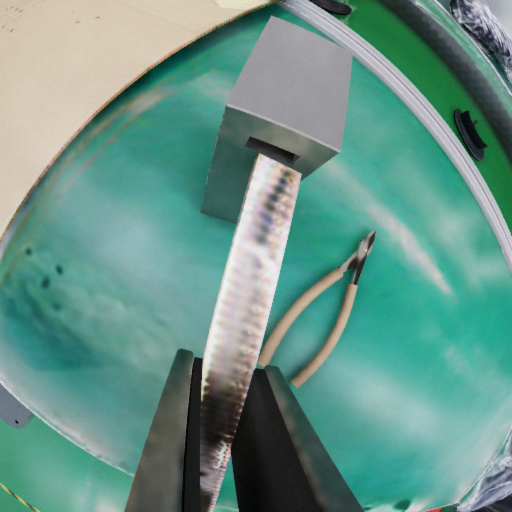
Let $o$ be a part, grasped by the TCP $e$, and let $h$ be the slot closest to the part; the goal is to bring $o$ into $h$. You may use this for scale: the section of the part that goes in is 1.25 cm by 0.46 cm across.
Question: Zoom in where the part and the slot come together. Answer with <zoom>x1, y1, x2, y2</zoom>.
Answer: <zoom>170, 100, 420, 350</zoom>
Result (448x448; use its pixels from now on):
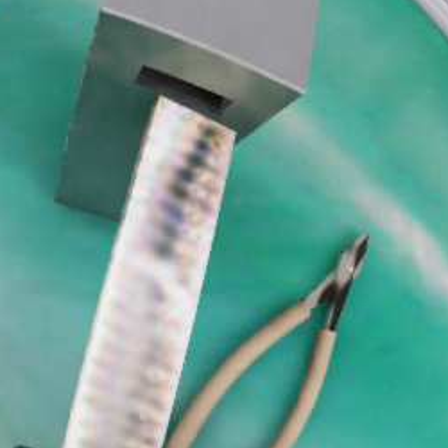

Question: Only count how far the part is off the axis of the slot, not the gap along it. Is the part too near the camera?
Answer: No

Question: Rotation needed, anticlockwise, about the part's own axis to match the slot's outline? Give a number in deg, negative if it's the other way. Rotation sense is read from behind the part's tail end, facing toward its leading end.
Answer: -0.5

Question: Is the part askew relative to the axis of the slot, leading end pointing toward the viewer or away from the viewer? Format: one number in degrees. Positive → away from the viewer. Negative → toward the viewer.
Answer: -4.5

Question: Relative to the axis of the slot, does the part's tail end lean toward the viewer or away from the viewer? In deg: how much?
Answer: Away, 4.5 degrees

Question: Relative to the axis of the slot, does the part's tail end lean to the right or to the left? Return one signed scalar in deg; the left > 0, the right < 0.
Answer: -0.9

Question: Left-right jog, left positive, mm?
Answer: 2.5 mm

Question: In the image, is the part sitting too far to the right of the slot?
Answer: Yes

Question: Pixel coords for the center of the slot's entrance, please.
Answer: (183, 91)

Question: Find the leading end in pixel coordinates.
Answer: (194, 114)

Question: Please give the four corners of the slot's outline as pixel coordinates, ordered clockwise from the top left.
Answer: (143, 65), (234, 101), (218, 115), (134, 83)

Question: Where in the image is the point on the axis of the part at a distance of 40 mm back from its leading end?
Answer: (123, 387)

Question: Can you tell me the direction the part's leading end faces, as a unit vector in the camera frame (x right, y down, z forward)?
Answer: [0.25, -0.97, 0.05]

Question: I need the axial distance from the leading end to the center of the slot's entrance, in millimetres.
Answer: 1.4 mm

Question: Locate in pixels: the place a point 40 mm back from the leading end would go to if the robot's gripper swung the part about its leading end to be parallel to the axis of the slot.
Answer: (118, 390)
